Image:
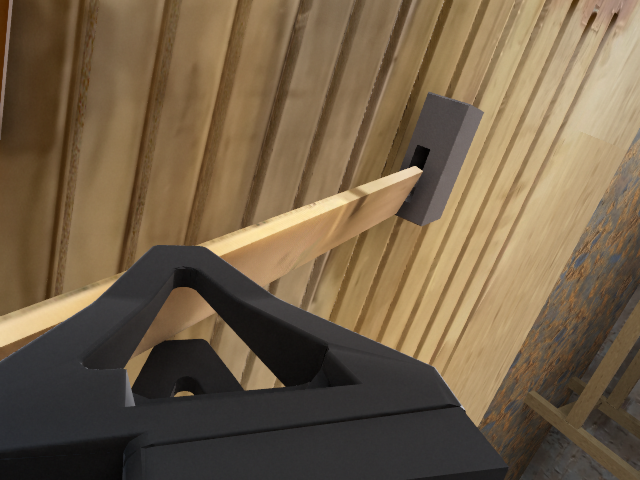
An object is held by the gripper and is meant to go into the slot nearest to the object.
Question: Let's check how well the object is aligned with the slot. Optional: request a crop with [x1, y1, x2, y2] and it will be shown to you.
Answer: [310, 110, 460, 260]
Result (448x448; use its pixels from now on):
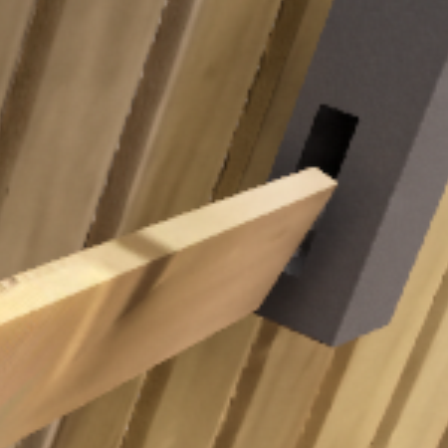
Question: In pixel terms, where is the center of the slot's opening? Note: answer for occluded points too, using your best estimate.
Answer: (309, 191)
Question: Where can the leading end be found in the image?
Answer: (285, 239)
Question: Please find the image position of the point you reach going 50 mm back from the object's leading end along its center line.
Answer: (161, 297)
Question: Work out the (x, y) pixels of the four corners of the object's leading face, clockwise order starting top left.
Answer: (313, 165), (338, 183), (258, 309), (235, 292)
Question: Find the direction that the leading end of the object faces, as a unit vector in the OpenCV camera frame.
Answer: [0.55, -0.27, 0.79]
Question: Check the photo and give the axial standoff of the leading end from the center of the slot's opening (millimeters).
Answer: 3.9 mm
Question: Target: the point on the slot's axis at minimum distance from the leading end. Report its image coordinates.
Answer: (302, 192)
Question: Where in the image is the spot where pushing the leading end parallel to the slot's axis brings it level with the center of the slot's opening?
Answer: (291, 238)
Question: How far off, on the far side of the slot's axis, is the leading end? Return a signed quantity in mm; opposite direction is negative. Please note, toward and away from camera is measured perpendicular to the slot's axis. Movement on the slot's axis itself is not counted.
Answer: 4.3
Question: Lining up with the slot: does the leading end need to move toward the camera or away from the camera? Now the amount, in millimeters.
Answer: toward, 4.3 mm
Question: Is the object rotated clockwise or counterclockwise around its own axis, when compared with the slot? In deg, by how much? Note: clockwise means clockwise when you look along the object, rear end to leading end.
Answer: clockwise, 13.7°
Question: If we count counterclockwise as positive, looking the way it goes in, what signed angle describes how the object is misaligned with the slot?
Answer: -13.7°
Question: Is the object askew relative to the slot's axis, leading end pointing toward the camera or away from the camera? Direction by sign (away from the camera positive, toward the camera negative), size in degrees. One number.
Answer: -5.5
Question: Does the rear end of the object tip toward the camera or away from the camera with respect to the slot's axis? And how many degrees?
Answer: away, 5.5°
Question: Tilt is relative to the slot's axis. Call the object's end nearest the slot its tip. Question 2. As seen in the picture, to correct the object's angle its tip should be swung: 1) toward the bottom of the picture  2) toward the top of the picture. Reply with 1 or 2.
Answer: 1
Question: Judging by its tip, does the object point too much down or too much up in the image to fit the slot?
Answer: up
